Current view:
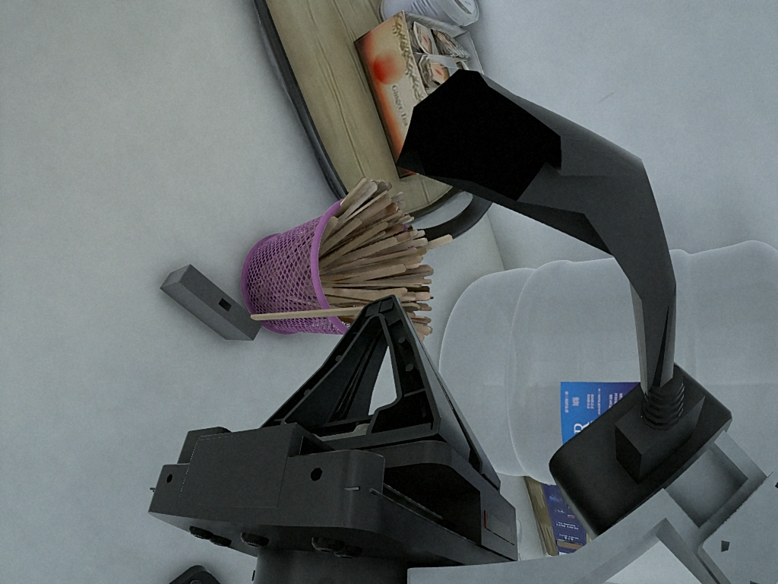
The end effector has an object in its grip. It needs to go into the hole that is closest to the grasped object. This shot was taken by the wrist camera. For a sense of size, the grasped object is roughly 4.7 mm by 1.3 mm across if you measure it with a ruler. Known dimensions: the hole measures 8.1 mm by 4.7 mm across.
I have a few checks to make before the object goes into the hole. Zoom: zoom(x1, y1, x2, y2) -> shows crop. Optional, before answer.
zoom(200, 270, 300, 370)
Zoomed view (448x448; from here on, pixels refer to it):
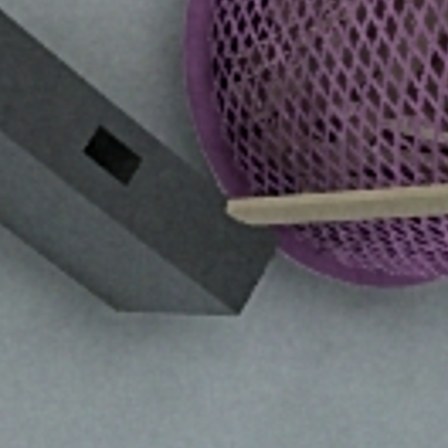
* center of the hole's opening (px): [112, 155]
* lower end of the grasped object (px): [235, 212]
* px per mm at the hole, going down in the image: 7.4
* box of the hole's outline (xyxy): [82, 124, 143, 187]
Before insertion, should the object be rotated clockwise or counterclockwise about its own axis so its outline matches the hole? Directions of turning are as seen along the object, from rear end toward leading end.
clockwise
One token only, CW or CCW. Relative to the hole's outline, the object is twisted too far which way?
CCW
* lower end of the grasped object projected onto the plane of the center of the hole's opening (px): [157, 217]
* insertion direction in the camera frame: [-0.73, 0.08, 0.68]
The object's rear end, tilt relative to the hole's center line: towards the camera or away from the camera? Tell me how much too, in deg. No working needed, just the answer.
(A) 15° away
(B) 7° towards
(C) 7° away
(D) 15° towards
C
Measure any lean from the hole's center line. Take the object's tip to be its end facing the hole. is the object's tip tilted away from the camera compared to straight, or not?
no
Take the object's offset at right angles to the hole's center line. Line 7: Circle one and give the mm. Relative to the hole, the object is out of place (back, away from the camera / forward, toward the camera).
Back, away from the camera, 5.8 mm
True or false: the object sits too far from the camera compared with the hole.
True
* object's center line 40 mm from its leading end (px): [440, 200]
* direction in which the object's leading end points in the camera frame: [-0.81, 0.08, 0.58]
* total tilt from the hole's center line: 7°
